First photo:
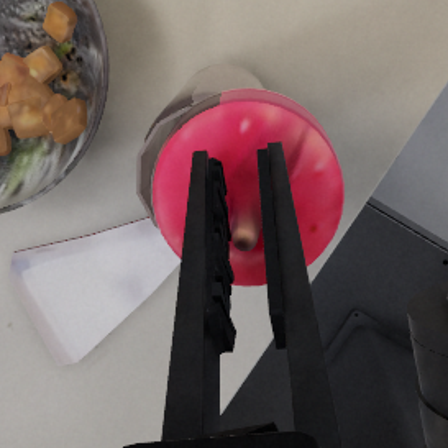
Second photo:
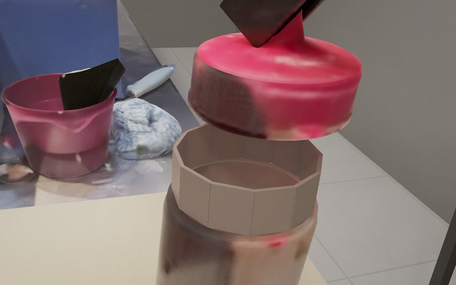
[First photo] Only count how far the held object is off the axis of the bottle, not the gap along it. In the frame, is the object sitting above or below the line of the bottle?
Above

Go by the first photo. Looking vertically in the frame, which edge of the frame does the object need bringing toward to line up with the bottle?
The bottom edge

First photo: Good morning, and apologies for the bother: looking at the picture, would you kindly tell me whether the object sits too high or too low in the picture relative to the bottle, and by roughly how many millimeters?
Too high, by 3 mm

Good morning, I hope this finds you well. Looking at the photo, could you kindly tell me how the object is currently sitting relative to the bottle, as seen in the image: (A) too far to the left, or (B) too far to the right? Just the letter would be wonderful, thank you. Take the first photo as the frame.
B

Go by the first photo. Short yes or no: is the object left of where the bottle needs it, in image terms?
No
